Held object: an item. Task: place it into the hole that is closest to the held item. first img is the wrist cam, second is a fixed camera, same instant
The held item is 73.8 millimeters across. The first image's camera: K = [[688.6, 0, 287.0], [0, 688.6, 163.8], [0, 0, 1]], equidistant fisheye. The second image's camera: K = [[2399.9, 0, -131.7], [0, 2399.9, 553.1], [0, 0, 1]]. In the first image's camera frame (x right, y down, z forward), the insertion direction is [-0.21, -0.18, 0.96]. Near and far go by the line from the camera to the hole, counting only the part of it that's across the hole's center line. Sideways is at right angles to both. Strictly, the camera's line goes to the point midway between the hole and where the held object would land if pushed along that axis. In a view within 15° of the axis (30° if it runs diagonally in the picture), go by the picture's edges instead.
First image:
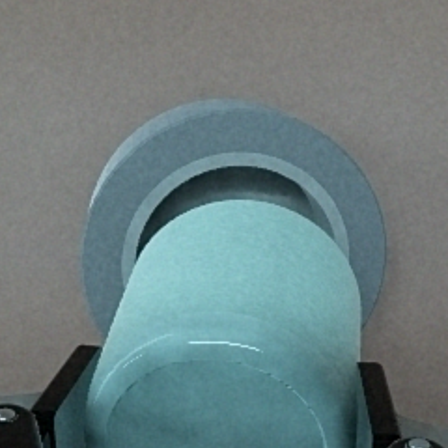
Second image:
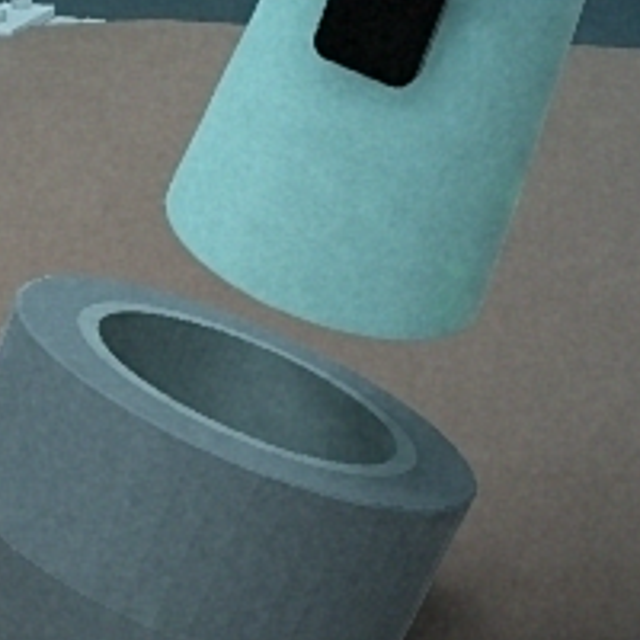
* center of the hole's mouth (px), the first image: (238, 266)
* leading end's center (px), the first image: (242, 314)
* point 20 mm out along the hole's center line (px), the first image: (246, 285)
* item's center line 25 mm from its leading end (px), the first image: (236, 347)
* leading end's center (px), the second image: (323, 248)
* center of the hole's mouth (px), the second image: (247, 385)
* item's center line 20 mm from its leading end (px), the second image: (355, 169)
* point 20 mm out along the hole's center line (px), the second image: (283, 307)
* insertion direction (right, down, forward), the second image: [-0.34, 0.86, 0.39]
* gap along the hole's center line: 37.0 mm
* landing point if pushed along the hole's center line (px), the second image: (256, 394)
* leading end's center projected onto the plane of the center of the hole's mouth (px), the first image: (227, 275)
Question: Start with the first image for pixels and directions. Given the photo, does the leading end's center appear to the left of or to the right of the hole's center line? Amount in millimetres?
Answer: left, 4.7 mm
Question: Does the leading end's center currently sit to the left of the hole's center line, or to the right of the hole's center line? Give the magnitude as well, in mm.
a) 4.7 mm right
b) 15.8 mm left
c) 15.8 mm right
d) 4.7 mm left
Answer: d
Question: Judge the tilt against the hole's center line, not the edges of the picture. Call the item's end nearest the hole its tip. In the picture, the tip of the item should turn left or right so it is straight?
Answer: left
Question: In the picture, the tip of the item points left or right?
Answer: right
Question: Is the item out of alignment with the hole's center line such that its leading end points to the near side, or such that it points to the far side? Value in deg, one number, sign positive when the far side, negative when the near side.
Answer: 5.4
